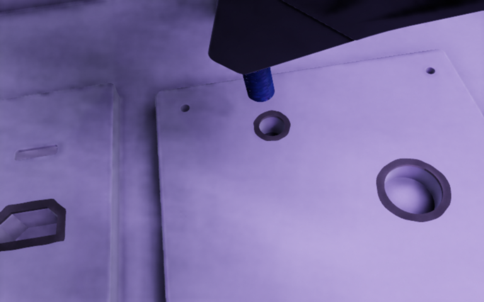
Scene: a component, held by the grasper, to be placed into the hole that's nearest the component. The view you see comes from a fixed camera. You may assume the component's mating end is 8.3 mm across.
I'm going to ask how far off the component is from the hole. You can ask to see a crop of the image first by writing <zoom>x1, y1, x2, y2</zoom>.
<zoom>190, 70, 300, 180</zoom>
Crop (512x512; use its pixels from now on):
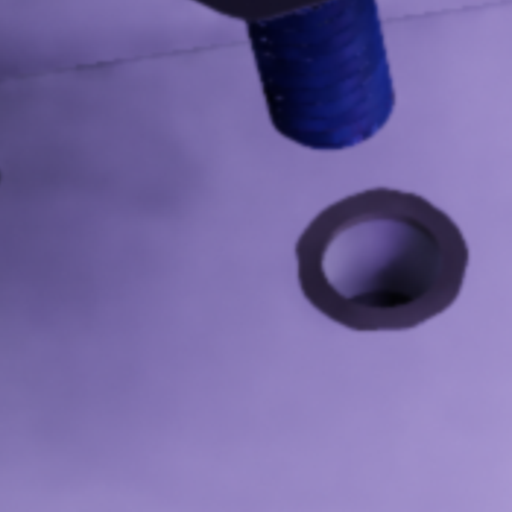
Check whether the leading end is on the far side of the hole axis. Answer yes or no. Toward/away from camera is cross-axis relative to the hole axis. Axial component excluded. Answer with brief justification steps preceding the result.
Leading end at (332, 107), hole at (382, 259)
Gap along the axis ≈ 19.2 mm
Pushed straight in, it lands at (337, 283)
Its miss has a component of 23.7 px to the near side
Scale that way ≈ 10.94 px/mm
Offset = 23.7 / 10.94 = 2.2 mm
Answer: no
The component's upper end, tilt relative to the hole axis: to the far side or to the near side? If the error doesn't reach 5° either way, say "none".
none
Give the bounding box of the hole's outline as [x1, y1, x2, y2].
[321, 212, 442, 308]
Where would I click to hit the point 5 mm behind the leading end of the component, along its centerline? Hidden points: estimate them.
(320, 54)
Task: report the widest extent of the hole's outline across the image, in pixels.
121 px
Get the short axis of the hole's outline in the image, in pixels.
96 px
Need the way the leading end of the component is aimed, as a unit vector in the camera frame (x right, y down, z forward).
[0.19, 0.56, 0.81]
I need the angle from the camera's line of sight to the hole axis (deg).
37°
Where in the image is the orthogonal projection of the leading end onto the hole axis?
(383, 81)
